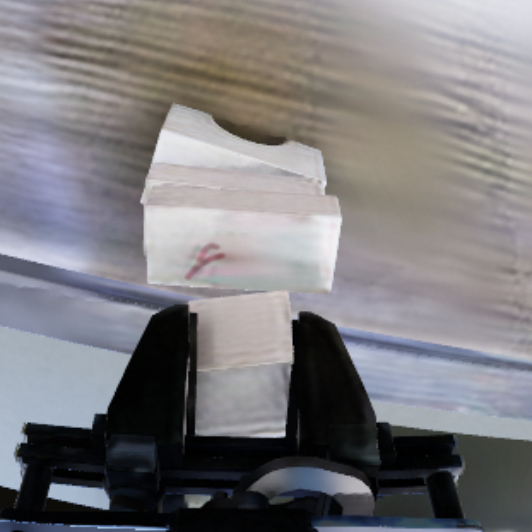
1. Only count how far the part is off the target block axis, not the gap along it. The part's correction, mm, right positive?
-2 mm
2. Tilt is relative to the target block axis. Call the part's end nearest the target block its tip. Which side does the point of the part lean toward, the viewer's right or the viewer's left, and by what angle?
The viewer's left, 2°
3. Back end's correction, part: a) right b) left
b
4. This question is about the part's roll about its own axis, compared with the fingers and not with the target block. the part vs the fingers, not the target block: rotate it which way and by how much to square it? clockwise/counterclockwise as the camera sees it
clockwise, 11°
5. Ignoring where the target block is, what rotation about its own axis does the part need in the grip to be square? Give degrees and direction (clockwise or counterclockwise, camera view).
11° clockwise
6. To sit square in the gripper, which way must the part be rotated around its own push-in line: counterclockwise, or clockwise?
It must be rotated clockwise, by 11 degrees.
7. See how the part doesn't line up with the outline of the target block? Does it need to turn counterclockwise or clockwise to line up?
clockwise
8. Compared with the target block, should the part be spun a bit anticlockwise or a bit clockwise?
clockwise
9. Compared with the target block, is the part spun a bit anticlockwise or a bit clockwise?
anticlockwise
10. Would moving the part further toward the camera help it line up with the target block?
Yes
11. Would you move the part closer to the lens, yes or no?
Yes
